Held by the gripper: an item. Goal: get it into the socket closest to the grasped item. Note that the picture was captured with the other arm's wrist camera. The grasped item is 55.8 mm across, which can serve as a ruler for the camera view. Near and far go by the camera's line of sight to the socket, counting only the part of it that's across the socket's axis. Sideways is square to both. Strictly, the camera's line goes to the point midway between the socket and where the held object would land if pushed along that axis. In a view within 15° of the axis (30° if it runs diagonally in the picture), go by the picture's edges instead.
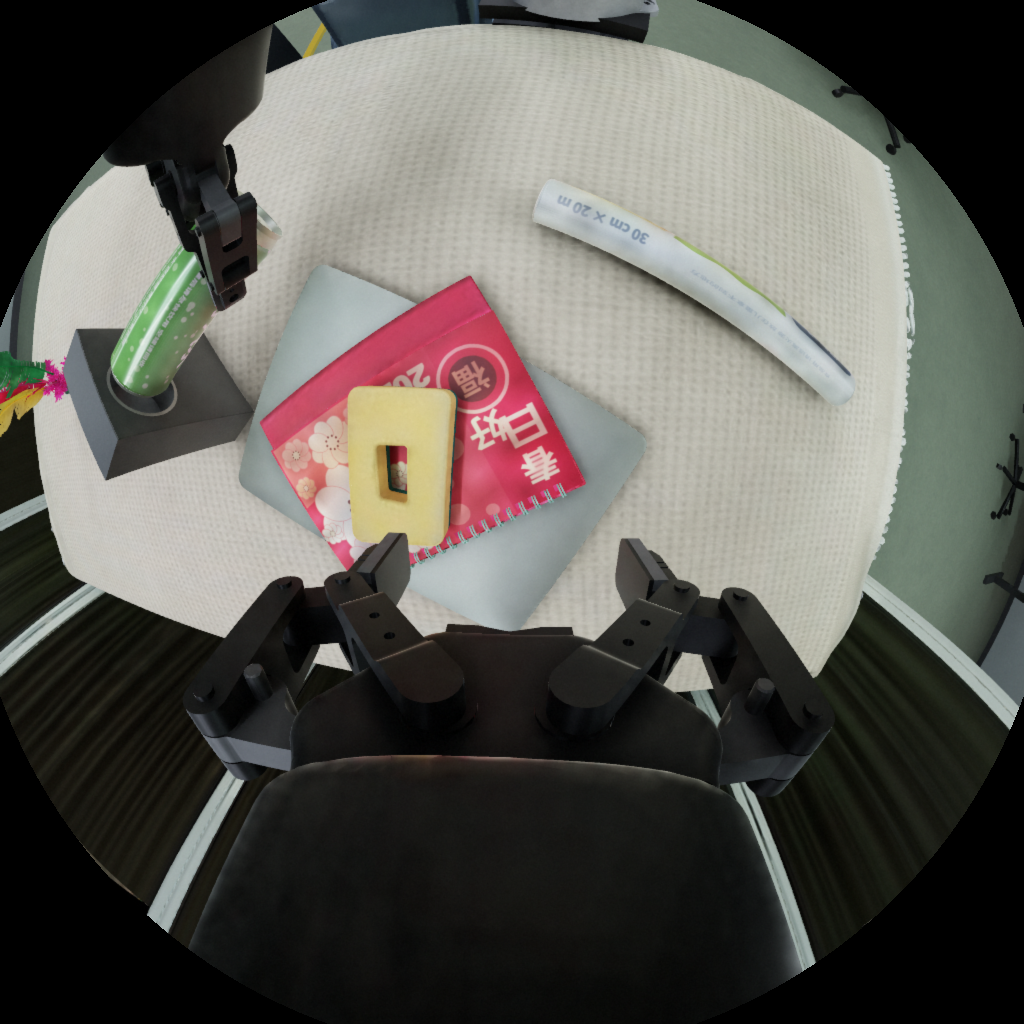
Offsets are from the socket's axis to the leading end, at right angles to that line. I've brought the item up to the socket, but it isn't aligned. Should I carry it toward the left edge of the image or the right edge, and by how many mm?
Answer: The right edge, 7.8 mm
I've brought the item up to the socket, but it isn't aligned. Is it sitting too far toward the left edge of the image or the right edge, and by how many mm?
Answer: The left edge, 7.8 mm
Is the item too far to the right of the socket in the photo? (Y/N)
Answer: N
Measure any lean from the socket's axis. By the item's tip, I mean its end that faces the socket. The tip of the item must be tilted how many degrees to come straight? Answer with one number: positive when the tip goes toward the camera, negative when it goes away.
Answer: -2°
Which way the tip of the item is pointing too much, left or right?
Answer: It points too much to the left.
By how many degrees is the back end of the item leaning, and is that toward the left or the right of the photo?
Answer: 3°, toward the right.
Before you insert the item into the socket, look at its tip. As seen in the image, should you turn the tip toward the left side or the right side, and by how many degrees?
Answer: The right side, 3 degrees
